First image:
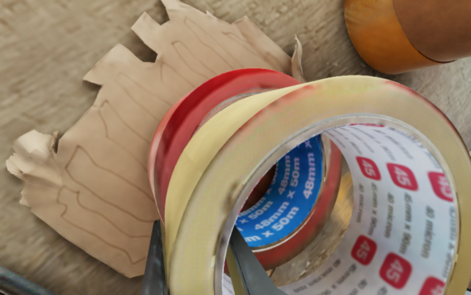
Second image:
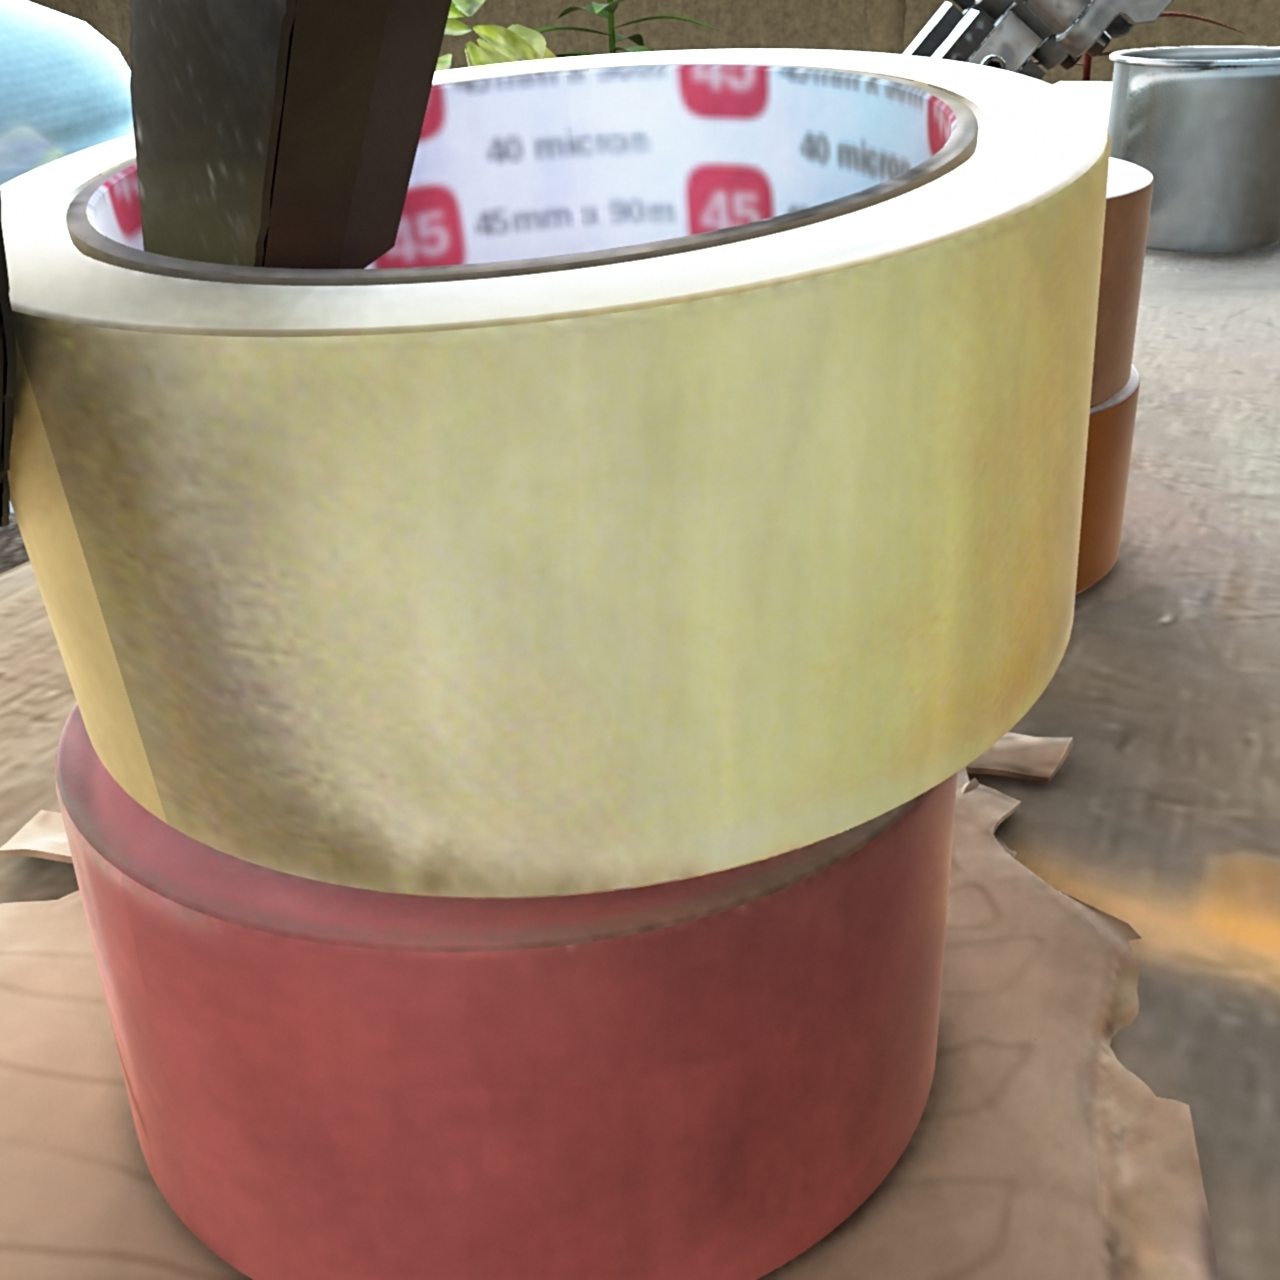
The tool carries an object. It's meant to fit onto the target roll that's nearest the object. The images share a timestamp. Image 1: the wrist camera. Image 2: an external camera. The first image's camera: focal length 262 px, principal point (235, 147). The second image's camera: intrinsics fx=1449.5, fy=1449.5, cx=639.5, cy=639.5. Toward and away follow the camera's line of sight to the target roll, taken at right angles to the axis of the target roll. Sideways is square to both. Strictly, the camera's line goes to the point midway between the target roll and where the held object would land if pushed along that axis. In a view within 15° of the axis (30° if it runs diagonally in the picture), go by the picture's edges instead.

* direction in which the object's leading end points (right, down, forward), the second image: [0.08, 0.86, 0.50]
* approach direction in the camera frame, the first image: [-0.36, -0.06, 0.93]
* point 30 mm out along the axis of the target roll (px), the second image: (497, 427)
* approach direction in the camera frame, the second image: [0.03, 0.90, 0.43]
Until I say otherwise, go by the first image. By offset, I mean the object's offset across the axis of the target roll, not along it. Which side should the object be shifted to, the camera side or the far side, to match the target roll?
The camera side, 7.7 mm.
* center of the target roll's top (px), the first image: (261, 173)
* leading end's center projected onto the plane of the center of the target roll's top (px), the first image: (266, 198)
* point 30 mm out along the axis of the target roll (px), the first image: (296, 185)
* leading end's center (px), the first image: (282, 206)
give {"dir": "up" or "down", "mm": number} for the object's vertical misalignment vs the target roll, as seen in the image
{"dir": "down", "mm": 10.5}
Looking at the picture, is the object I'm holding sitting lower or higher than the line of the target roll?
lower
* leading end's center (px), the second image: (577, 588)
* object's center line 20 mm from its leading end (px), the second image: (555, 410)
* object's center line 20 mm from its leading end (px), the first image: (306, 224)
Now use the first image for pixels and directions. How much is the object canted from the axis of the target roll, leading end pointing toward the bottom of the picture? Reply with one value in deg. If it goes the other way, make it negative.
-5
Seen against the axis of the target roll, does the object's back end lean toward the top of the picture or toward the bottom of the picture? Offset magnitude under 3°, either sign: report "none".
down
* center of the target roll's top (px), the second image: (515, 675)
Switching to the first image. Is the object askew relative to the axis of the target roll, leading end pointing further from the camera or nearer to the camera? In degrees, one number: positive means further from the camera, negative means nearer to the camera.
3
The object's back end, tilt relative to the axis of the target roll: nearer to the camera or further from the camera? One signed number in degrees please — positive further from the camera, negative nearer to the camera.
-3
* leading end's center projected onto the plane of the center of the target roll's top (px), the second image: (583, 715)
